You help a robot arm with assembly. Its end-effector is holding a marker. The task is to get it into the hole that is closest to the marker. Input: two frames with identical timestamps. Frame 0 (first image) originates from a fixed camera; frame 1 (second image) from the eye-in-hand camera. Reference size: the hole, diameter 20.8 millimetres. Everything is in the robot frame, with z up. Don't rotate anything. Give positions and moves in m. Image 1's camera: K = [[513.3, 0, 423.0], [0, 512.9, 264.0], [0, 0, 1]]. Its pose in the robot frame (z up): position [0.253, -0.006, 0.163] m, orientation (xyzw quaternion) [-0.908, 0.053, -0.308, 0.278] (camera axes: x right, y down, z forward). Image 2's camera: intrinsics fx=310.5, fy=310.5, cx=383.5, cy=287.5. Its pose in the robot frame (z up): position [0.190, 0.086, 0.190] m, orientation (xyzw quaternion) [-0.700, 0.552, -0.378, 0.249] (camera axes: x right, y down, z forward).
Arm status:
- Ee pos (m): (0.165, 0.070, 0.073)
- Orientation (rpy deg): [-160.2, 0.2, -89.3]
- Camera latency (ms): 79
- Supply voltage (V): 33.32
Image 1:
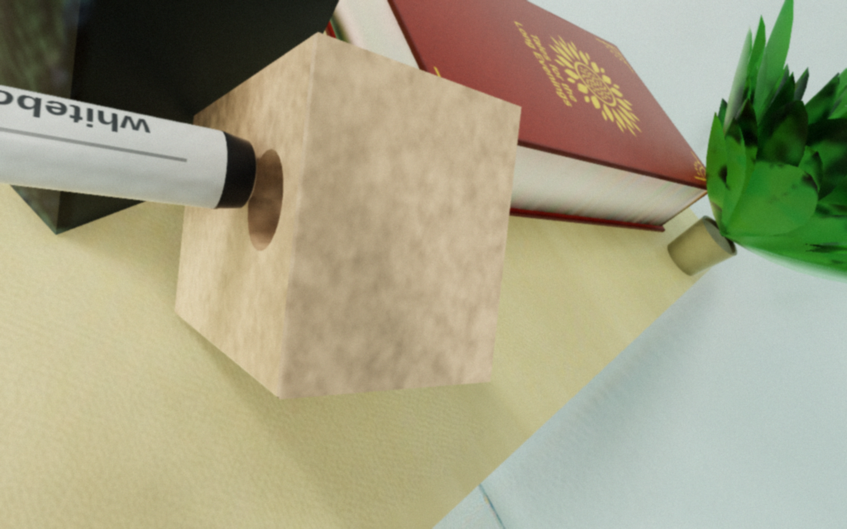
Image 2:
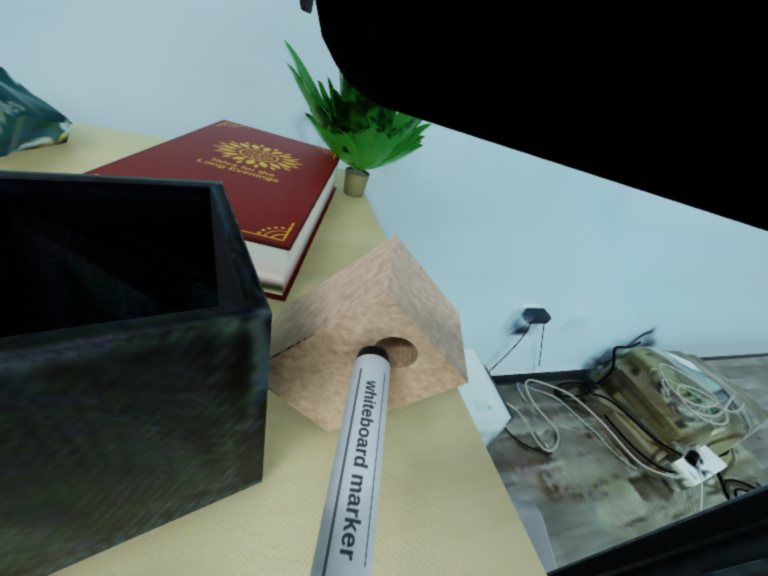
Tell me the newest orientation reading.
[-160.2, 0.2, -89.3]
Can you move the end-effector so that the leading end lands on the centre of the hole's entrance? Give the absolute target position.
(0.166, 0.061, 0.076)
